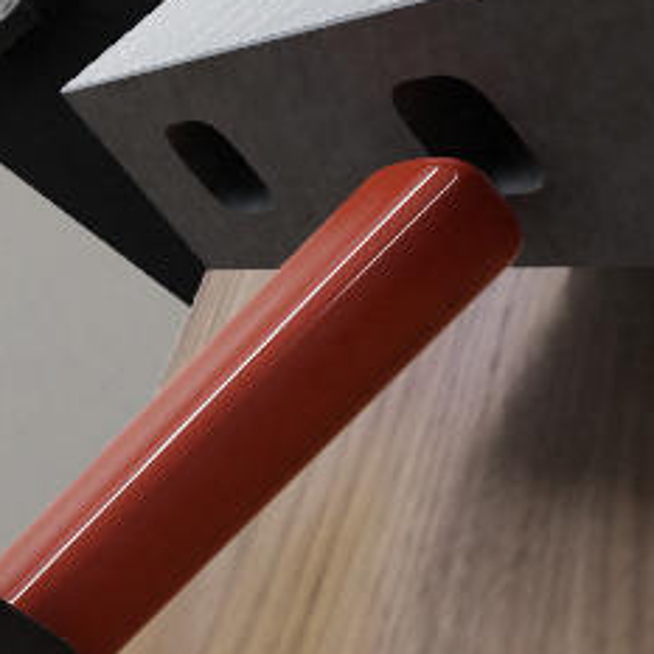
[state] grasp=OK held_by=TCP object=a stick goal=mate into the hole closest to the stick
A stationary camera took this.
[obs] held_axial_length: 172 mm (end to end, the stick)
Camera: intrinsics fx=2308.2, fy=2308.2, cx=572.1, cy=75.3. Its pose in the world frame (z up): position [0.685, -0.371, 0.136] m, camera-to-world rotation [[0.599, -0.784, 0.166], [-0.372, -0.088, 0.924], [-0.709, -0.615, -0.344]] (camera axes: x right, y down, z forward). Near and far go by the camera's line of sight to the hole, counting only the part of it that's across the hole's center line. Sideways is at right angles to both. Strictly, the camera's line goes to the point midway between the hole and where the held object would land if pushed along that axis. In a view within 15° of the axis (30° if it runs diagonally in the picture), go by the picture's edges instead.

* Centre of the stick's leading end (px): [465, 193]
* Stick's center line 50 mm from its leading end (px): [101, 569]
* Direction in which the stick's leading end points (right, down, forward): [0.61, -0.63, 0.47]
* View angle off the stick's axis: 66°
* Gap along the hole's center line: 4 mm
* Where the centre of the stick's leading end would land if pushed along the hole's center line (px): [491, 168]
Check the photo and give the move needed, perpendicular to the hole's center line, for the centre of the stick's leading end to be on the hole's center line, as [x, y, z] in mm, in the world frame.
[0.8, 0.4, 4.0]
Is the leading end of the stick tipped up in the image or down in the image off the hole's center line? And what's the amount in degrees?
Up, 2°
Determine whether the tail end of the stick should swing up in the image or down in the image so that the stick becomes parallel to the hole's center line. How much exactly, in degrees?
Up, 2°
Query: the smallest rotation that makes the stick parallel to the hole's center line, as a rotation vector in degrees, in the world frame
[-1, 0, -5]
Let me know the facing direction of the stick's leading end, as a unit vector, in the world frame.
[0.94, 0.27, -0.21]
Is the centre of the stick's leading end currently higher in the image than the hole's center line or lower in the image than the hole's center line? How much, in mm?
Lower, 4 mm
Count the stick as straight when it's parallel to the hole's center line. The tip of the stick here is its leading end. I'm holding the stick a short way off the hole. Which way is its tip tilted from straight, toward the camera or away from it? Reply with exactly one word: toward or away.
away
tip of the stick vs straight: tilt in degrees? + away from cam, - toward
+4°
